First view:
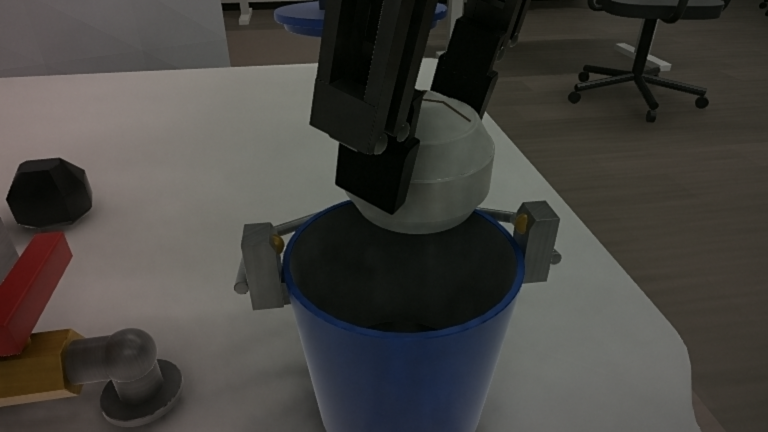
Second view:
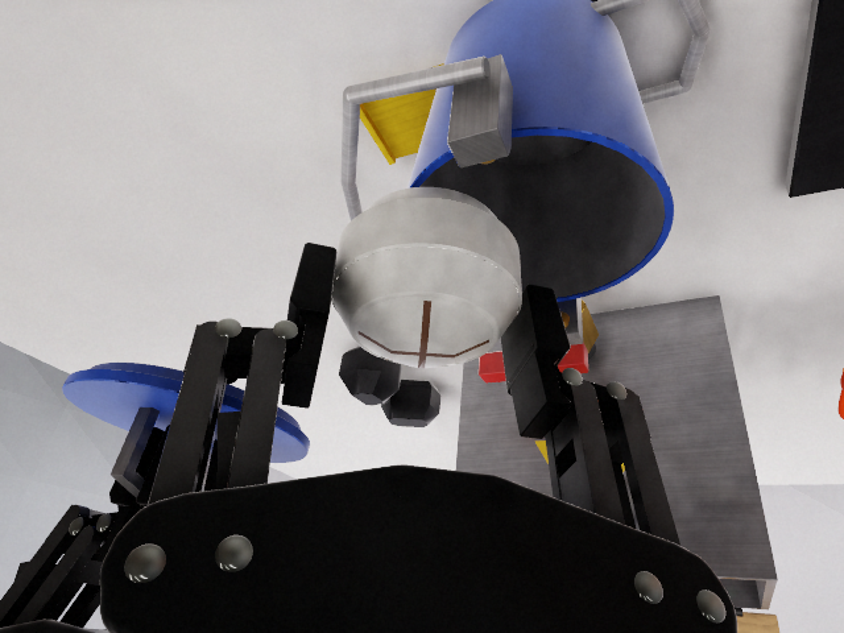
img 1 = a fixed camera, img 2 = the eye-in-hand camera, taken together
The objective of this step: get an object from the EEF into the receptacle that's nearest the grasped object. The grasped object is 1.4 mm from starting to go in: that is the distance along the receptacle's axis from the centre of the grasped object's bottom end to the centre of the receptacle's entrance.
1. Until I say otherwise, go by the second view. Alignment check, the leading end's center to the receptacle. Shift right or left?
Right

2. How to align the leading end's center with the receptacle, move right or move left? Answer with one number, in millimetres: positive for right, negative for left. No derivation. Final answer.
+25.5

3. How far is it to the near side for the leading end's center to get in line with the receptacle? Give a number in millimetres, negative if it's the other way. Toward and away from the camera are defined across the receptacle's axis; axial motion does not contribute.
+1.2

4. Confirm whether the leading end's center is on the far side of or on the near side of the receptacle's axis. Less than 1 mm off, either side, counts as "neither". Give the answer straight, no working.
Far side

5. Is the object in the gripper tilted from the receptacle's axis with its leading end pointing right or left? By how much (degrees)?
Left, 3 deg

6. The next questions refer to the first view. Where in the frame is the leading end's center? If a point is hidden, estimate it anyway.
(415, 200)

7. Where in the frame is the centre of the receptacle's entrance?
(402, 251)

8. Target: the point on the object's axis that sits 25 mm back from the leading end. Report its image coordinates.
(417, 128)

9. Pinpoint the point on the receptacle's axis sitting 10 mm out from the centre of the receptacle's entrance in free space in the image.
(403, 221)

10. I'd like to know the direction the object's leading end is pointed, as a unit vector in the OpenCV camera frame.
[0.00, 0.81, 0.58]

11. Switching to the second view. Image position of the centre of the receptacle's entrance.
(530, 234)

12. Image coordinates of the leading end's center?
(429, 236)

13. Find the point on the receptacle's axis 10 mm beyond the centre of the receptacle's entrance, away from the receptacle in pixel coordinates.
(530, 266)

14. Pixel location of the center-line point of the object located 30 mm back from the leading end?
(423, 338)

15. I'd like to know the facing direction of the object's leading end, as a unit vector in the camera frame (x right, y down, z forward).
[0.05, -0.85, 0.52]

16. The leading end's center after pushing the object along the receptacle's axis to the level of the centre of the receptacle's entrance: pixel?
(429, 232)

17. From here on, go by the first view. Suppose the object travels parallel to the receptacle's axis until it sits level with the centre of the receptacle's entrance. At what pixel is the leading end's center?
(414, 204)

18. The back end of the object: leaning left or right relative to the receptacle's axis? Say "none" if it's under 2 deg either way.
none

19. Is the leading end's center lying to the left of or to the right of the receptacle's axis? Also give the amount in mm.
Right, 3.2 mm

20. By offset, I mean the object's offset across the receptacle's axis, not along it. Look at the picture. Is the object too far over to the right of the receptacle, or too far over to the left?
right
